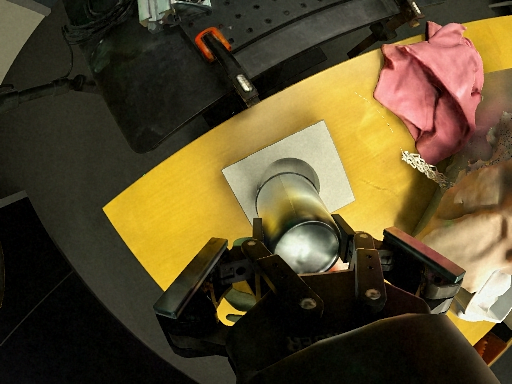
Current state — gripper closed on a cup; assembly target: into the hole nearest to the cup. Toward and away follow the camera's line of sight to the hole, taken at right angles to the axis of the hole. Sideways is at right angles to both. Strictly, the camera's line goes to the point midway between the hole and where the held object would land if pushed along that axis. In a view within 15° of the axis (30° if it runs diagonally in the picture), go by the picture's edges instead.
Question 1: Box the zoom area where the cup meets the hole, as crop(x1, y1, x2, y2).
crop(210, 120, 380, 290)
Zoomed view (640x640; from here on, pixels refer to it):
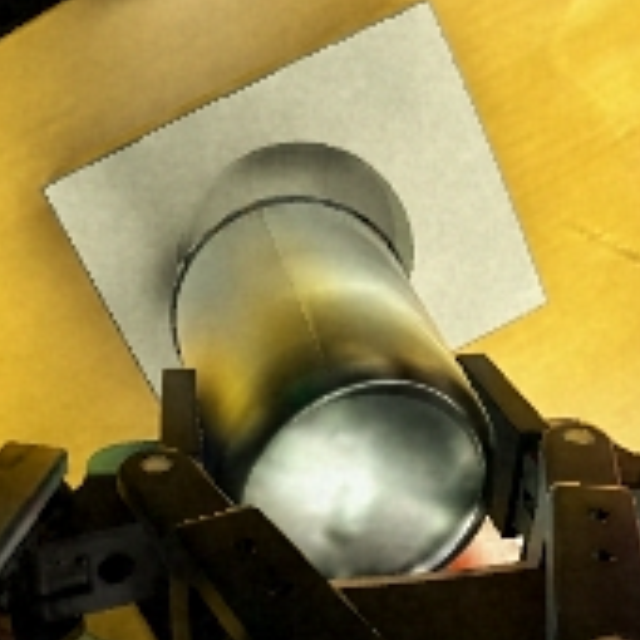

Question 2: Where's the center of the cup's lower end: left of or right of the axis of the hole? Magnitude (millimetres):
Left, 8.0 mm

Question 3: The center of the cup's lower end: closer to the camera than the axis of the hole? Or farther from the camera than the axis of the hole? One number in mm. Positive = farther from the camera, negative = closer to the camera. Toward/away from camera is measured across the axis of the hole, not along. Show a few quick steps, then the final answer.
Leading end at [292, 314], hole at [297, 261]
Gap along the axis ≈ 23.6 mm
Pushed straight in, it lands at [280, 288]
Its miss has a component of 16.1 px farther from the camera
Scale that way ≈ 3.27 px/mm
Offset = 16.1 / 3.27 = 4.9 mm
Answer: +4.9
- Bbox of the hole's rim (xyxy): [177, 142, 413, 373]
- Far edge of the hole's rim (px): [347, 360]
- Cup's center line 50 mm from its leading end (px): [324, 395]
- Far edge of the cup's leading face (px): [341, 409]
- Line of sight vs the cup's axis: 22 deg
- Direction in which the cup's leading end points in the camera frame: [0.00, -0.29, 0.96]
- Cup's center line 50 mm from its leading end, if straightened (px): [325, 389]
